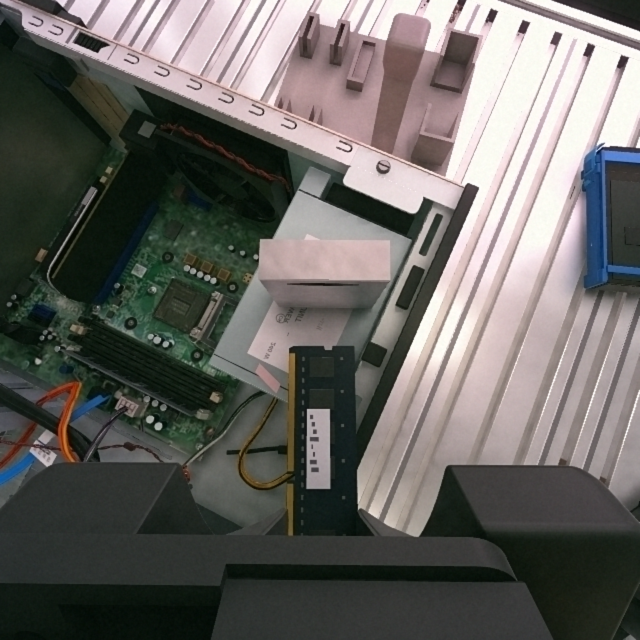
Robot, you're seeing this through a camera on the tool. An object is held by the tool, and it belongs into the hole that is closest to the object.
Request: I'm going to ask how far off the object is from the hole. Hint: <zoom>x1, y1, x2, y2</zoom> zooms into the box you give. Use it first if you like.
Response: <zoom>140, 260, 500, 620</zoom>
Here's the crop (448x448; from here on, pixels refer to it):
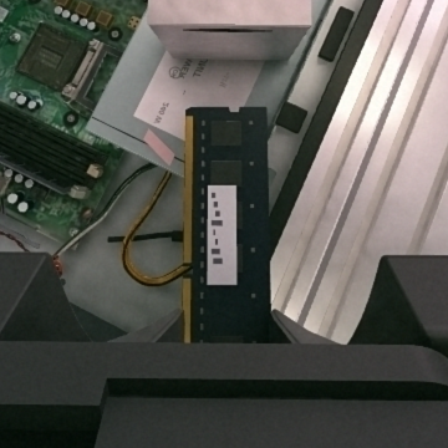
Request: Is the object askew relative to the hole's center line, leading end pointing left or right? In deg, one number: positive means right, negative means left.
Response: -1
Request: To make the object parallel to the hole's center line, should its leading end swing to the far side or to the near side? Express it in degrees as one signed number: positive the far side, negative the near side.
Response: -3
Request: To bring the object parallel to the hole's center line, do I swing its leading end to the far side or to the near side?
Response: near side
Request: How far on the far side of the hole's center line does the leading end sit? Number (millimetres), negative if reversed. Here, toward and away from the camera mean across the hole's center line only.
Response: 14.8
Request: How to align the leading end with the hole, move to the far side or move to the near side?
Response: near side
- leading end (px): [226, 106]
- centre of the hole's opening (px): [227, 30]
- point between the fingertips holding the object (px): [223, 320]
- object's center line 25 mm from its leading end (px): [226, 176]
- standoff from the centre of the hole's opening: 25.3 mm
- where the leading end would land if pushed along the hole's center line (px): [227, 40]
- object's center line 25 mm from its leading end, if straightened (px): [224, 176]
